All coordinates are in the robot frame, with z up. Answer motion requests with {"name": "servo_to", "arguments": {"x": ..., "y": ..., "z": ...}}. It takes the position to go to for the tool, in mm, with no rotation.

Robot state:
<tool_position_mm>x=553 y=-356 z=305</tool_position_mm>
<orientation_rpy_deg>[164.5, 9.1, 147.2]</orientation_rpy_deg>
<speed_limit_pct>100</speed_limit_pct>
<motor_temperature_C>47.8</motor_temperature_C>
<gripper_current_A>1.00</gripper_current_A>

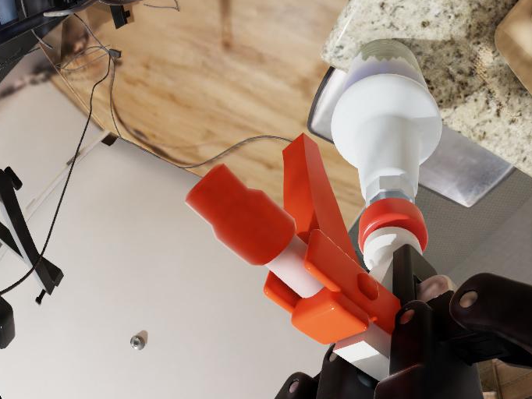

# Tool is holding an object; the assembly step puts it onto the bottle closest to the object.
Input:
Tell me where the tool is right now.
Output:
x=553 y=-356 z=305
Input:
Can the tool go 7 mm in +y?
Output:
{"name": "servo_to", "arguments": {"x": 553, "y": -349, "z": 305}}
